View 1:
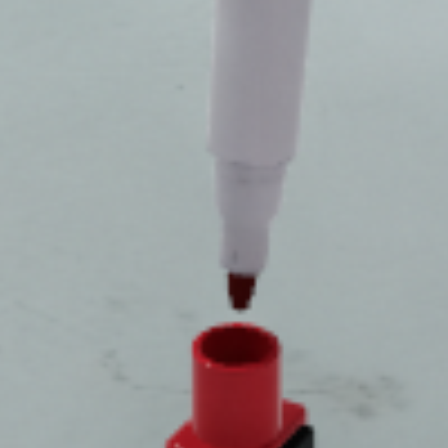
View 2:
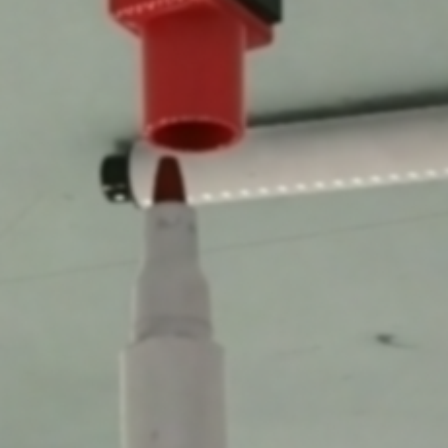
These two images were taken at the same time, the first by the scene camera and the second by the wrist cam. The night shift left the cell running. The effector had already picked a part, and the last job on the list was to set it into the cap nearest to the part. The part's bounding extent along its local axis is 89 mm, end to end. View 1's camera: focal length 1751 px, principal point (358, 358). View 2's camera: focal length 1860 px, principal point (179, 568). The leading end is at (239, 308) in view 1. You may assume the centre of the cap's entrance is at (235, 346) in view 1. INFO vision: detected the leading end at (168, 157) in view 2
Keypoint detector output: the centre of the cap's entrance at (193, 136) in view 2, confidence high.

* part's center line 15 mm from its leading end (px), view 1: (249, 177)
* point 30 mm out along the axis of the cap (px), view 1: (232, 75)
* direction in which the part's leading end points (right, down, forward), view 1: [-0.10, 0.85, 0.52]
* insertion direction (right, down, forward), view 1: [-0.03, 0.84, 0.55]
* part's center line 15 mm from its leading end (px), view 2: (172, 318)
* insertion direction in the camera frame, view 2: [-0.01, -0.99, 0.14]
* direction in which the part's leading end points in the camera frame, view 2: [-0.03, -0.97, 0.22]
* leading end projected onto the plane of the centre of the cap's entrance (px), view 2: (167, 128)
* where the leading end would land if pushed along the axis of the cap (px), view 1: (239, 330)
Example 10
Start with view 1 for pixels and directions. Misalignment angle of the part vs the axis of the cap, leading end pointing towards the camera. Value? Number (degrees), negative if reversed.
1.6
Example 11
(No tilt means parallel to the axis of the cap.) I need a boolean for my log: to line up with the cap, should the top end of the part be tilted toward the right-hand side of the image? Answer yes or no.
no
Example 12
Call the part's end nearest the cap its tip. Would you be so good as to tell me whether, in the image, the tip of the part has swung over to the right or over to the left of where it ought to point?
It has swung 4.5° over to the left.
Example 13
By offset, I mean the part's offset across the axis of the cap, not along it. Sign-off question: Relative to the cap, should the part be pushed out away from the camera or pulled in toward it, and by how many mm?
In toward the camera, 3 mm
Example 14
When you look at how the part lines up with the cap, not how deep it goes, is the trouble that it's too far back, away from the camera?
Yes
